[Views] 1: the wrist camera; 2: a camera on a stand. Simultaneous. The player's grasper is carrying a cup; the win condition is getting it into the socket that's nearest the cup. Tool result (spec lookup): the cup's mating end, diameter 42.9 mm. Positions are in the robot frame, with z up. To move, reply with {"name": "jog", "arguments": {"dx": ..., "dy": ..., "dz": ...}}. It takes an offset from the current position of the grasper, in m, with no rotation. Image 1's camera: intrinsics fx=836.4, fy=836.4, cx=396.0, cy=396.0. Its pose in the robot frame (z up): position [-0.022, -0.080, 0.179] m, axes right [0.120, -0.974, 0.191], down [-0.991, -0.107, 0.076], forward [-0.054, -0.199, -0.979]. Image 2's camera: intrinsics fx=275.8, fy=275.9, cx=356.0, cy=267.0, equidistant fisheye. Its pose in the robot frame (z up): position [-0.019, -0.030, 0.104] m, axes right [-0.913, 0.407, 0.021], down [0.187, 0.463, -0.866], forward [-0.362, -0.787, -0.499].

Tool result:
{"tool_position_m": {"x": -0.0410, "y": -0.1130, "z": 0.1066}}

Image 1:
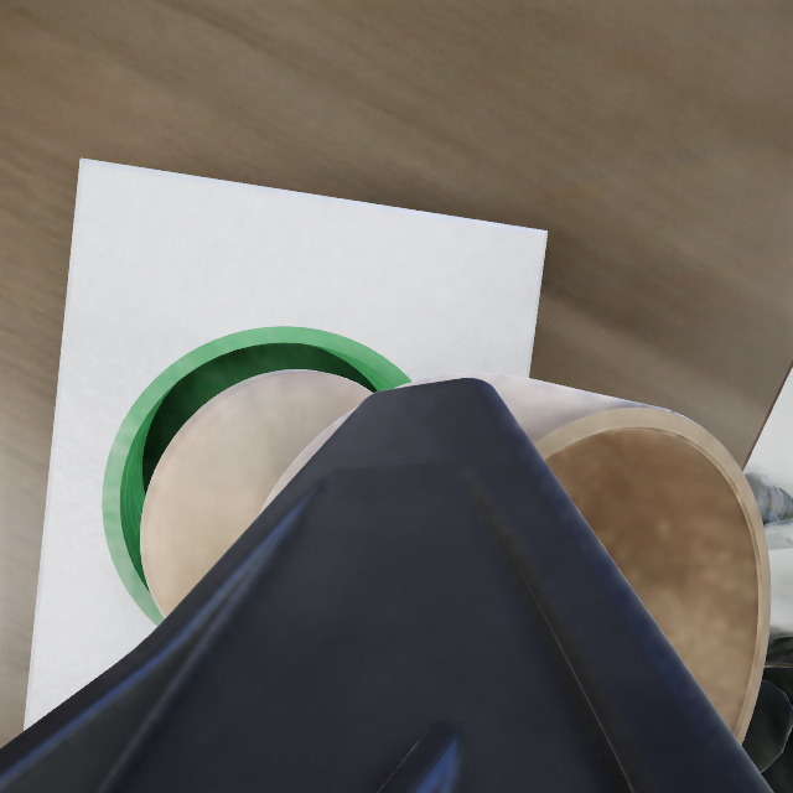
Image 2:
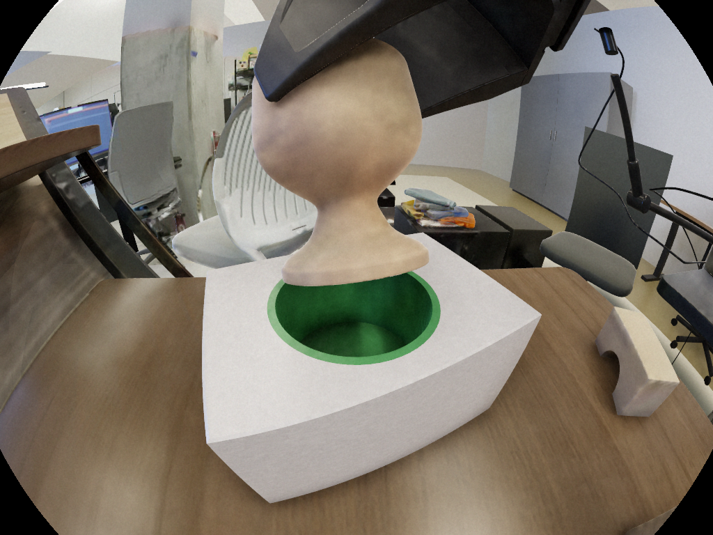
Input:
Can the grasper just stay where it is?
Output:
{"name": "jog", "arguments": {"dx": 0.0000, "dy": 0.0000, "dz": 0.0000}}
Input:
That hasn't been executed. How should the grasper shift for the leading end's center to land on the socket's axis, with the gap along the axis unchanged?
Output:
{"name": "jog", "arguments": {"dx": 0.0003, "dy": -0.0003, "dz": 0.0000}}
